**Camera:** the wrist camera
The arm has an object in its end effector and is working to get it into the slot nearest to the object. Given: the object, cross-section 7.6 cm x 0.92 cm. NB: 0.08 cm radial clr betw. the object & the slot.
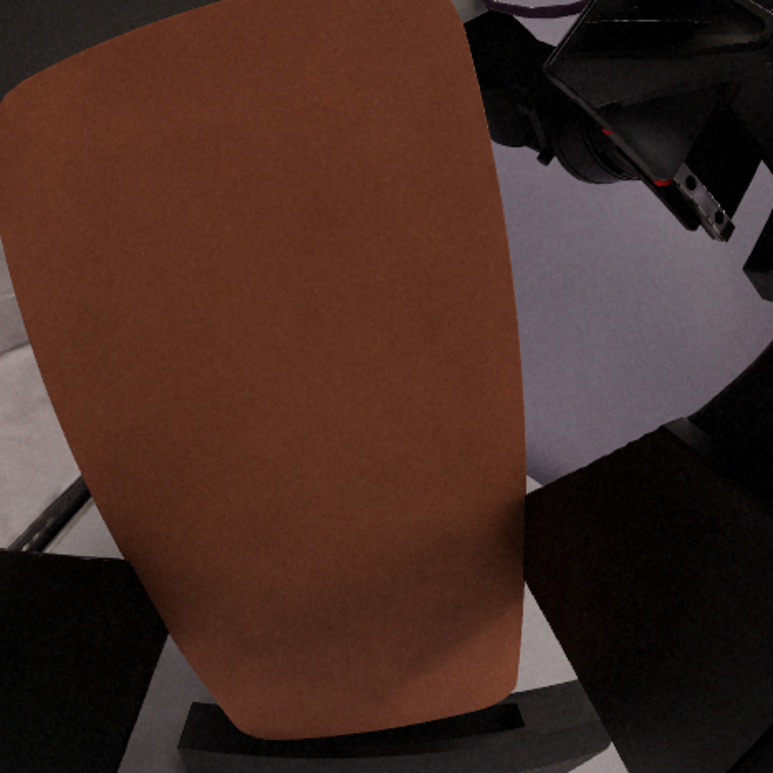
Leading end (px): [378, 717]
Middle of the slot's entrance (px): [393, 730]
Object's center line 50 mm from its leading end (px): [342, 609]
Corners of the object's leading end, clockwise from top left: [266, 716], [490, 680], [498, 705], [264, 741]
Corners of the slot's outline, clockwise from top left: [263, 717], [516, 701], [525, 726], [258, 744]
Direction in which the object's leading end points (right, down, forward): [0.20, 0.92, 0.33]
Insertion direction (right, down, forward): [0.03, 0.98, 0.19]
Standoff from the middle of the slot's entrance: 8.3 mm
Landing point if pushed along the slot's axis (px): [377, 733]

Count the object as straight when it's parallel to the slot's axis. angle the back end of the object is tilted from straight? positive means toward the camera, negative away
+9°

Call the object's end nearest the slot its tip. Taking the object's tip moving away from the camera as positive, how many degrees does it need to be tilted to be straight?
-9°

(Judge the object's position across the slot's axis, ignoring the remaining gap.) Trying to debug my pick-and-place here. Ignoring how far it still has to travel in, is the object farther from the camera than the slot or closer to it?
Closer

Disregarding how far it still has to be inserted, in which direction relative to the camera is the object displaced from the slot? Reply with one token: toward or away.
toward

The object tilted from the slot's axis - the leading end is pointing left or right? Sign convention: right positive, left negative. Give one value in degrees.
9
